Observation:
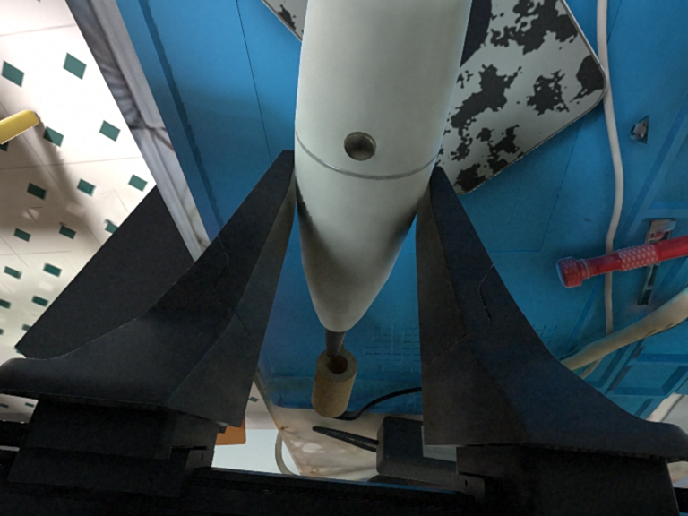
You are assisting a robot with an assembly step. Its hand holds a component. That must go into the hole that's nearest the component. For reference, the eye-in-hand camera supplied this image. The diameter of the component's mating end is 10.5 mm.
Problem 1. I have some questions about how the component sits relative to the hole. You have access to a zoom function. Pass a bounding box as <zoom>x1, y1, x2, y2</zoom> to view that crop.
<zoom>270, 280, 380, 390</zoom>
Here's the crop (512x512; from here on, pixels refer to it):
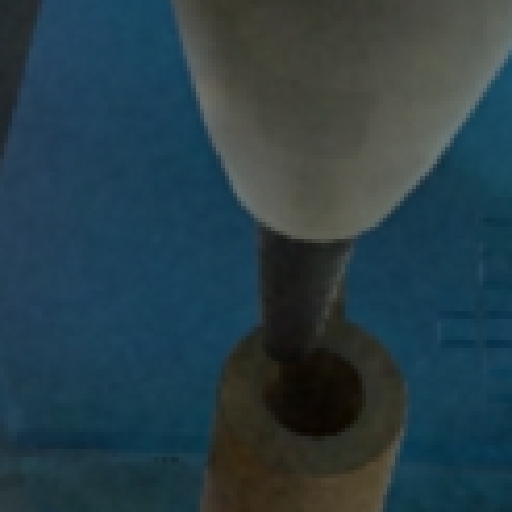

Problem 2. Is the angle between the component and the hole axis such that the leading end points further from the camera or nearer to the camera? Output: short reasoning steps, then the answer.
Leading end at [288, 338]
50 mm back along its center line: [326, 107]
If it were straight, that would be at [346, 23]
The difference has a component of 78.7 px nearer to the camera
At about 8.09 px/mm, that's 78.7 / 8.09 = 9.7 mm
Its tail end leans asin(9.7 / 50) = 11° that way, so its leading end points further from the camera
=> Further

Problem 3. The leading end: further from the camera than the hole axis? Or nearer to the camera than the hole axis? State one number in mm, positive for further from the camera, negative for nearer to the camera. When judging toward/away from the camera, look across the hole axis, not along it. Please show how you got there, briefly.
Leading end at [288, 338], hole at [314, 391]
Gap along the axis ≈ 3.8 mm
Pushed straight in, it lands at [285, 357]
Its miss has a component of 27.2 px further from the camera
Scale that way ≈ 7.74 px/mm
Offset = 27.2 / 7.74 = 3.5 mm
=> 3.5

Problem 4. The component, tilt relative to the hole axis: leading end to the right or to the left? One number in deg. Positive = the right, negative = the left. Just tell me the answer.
0
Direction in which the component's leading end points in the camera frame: [-0.09, 0.60, 0.79]
